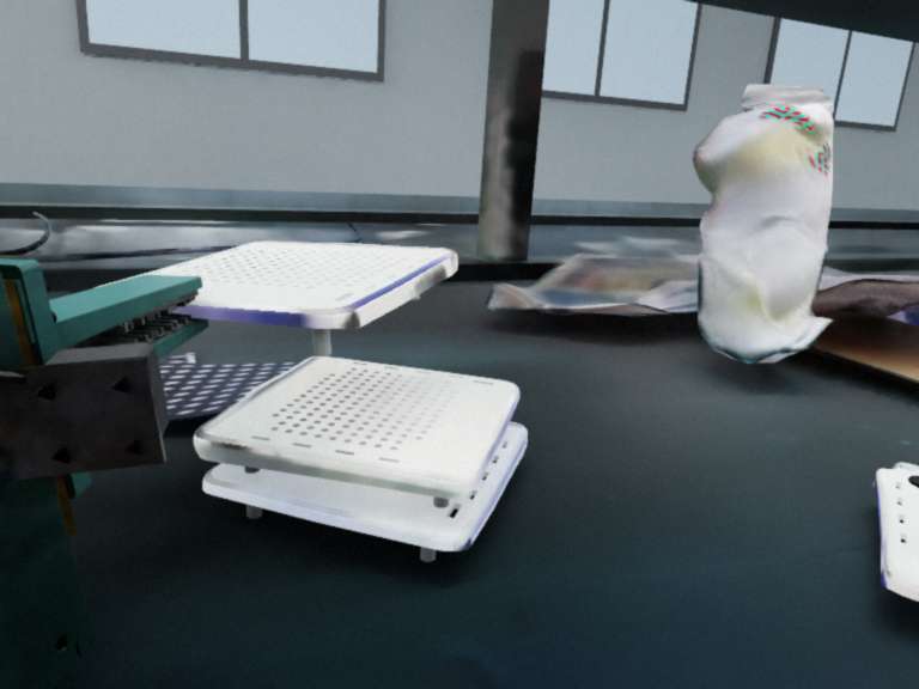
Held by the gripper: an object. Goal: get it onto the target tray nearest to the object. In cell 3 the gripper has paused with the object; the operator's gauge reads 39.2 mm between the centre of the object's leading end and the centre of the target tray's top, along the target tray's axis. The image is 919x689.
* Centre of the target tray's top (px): [374, 403]
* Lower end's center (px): [292, 315]
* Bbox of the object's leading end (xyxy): [138, 286, 422, 357]
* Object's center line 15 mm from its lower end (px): [289, 282]
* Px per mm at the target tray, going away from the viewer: 0.8
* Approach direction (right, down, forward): [-0.06, 0.96, 0.28]
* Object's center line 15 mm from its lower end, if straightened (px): [292, 282]
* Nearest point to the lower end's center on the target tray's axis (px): [376, 320]

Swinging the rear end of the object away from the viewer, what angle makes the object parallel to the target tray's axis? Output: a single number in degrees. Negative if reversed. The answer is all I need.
1

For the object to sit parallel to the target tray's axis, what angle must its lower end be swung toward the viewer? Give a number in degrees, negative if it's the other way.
1

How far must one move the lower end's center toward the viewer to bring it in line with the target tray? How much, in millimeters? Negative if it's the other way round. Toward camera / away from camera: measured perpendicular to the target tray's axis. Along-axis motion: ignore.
7

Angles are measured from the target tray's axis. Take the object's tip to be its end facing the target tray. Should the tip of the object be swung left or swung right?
It should be swung left.

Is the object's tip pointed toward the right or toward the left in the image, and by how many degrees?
Toward the right, 5°

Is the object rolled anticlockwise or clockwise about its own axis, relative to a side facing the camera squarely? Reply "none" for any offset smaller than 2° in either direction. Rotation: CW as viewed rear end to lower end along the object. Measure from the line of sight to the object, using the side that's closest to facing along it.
Clockwise

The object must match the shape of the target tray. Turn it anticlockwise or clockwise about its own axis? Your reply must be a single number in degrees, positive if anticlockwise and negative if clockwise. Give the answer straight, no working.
6
